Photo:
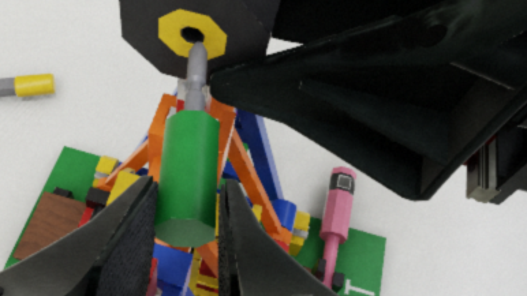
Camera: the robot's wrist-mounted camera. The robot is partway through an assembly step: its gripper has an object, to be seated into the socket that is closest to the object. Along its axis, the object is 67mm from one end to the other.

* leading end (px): (198, 44)
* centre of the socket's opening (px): (192, 36)
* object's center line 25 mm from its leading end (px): (194, 104)
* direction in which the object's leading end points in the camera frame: [0.04, -0.78, 0.62]
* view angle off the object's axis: 44 degrees
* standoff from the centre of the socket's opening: 1.4 mm
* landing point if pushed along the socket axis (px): (200, 41)

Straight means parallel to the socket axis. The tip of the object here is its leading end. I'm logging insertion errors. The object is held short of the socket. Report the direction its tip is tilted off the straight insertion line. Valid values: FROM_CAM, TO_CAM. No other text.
FROM_CAM

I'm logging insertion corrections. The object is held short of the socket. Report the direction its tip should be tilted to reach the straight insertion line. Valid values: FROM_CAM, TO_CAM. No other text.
TO_CAM

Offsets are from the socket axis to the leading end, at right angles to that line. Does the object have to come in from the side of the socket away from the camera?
Yes

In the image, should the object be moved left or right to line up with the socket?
Left

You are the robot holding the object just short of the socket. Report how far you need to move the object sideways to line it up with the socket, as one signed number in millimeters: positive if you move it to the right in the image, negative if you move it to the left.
-2.9 mm

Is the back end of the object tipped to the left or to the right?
right

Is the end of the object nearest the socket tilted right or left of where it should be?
left
